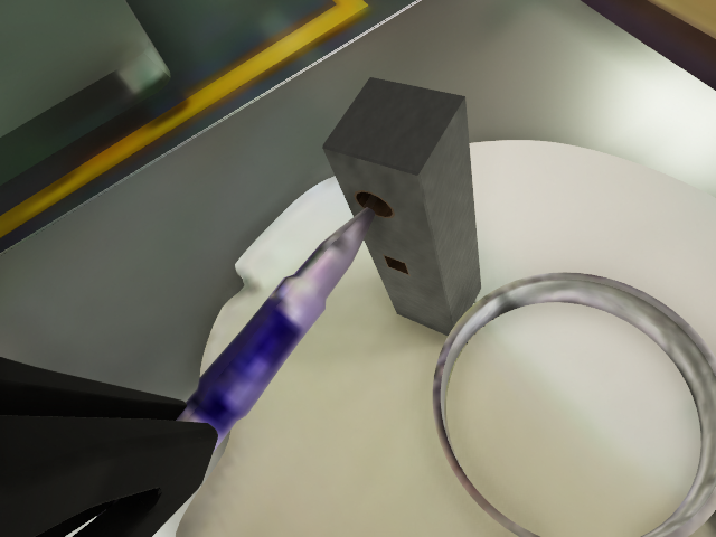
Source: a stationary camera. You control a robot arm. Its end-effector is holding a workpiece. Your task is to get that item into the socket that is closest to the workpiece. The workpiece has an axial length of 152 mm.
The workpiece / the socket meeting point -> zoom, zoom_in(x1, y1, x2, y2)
zoom_in(270, 140, 450, 320)
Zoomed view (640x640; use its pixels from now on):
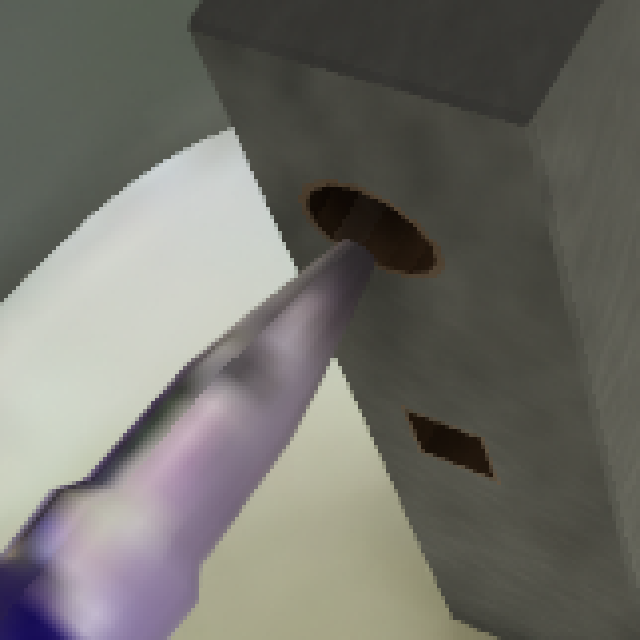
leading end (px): [359, 251]
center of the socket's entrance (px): [371, 232]
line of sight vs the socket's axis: 65 deg
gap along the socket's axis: 1.8 mm
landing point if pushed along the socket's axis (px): [371, 231]
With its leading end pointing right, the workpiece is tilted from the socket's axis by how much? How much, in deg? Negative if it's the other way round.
6
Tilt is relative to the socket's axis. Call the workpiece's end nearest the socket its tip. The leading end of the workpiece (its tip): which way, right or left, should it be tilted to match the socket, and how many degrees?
Left, 6°
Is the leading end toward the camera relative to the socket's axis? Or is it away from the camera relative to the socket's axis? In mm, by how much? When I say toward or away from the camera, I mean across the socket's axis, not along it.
0.2 mm toward
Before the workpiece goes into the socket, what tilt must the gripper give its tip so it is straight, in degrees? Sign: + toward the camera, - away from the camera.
-3°
